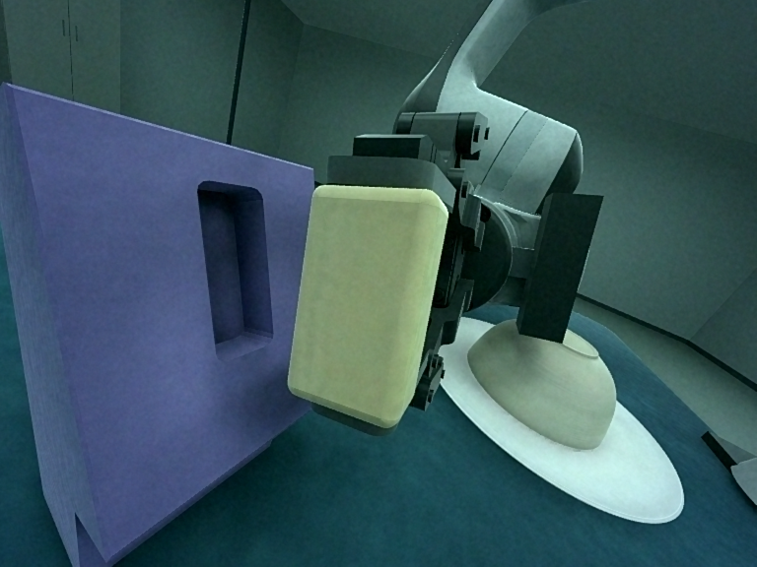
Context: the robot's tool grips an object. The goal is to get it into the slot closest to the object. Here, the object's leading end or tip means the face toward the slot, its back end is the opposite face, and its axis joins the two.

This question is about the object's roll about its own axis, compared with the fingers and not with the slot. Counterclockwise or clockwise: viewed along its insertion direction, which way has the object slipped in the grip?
It has slipped clockwise in the grip.
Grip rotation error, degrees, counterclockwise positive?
-6°
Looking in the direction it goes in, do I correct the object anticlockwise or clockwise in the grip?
anticlockwise
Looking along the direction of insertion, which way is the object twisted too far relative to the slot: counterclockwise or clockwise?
clockwise
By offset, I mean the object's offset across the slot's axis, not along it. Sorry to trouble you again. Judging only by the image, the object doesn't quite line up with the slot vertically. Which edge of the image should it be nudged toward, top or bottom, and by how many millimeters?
Top, 2.1 mm
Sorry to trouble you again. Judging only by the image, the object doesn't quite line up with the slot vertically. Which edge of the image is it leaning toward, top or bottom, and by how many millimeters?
Bottom, 2.1 mm
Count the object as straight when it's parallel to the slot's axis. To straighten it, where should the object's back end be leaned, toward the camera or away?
It should be leaned toward the camera.
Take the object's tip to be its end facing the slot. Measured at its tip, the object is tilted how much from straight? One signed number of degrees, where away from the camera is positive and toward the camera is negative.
-10°
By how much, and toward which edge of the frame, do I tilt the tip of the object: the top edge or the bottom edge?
6° toward the bottom edge
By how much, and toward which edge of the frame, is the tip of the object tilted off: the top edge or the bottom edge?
6° toward the top edge
